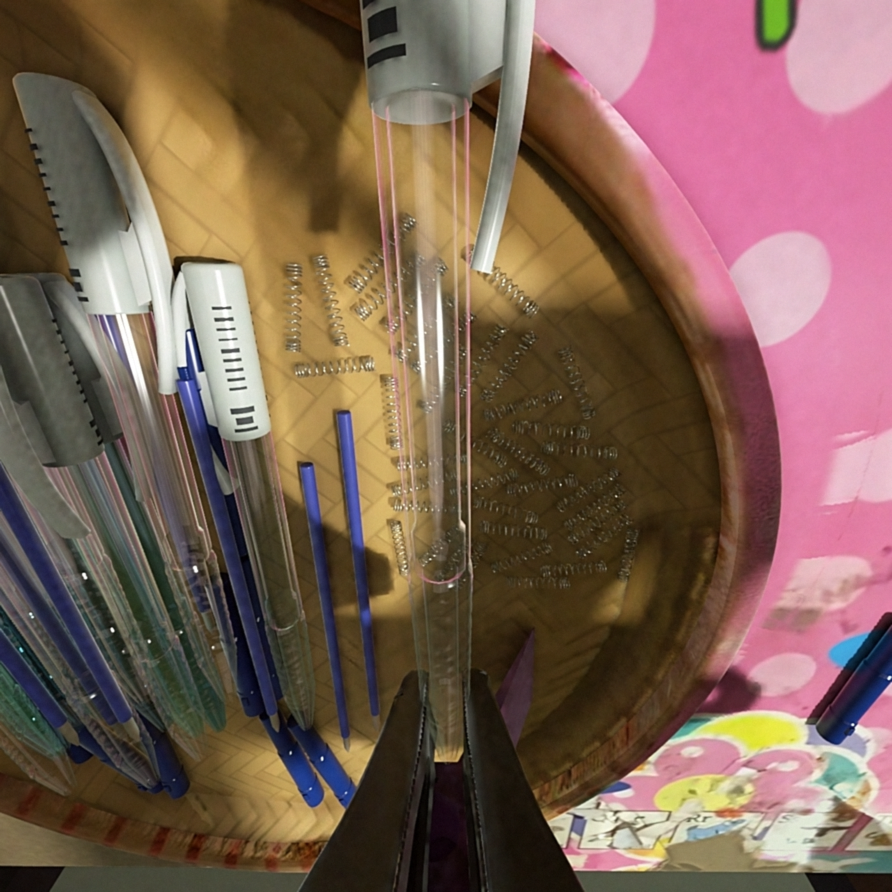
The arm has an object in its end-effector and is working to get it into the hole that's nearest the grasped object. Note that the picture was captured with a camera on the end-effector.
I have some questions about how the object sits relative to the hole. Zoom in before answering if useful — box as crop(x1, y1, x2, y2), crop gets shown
crop(320, 632, 580, 892)
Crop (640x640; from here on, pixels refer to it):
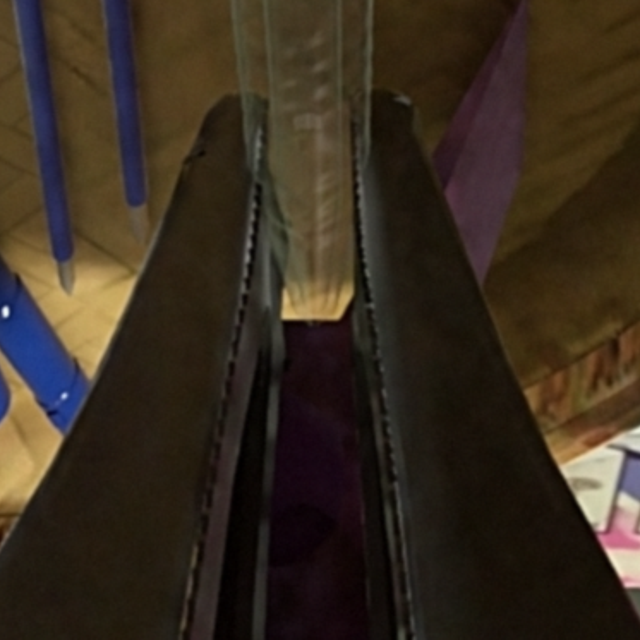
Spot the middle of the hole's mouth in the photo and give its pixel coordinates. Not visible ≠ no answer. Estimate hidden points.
[280, 475]
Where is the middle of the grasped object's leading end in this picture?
[314, 299]
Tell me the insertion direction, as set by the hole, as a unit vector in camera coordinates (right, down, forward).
[0.08, 0.90, 0.43]
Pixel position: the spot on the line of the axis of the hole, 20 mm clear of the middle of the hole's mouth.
[256, 341]
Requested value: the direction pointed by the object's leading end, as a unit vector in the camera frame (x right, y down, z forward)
[0.02, 0.91, 0.41]
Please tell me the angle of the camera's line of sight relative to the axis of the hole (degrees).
21°
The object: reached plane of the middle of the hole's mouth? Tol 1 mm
no
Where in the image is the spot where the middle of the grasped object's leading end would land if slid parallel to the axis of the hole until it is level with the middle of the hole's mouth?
[320, 343]
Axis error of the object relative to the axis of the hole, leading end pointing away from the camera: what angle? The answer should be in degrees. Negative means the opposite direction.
-1
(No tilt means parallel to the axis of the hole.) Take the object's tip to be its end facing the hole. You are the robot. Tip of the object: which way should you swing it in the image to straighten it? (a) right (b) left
a
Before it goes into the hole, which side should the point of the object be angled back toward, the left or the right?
It should be angled back toward the right.
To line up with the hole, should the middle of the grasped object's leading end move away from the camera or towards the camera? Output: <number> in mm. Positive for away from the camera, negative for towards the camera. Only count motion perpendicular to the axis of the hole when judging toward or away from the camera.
-8
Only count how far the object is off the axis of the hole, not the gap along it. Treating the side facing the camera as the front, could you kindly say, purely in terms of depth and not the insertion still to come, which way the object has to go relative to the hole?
Toward the front
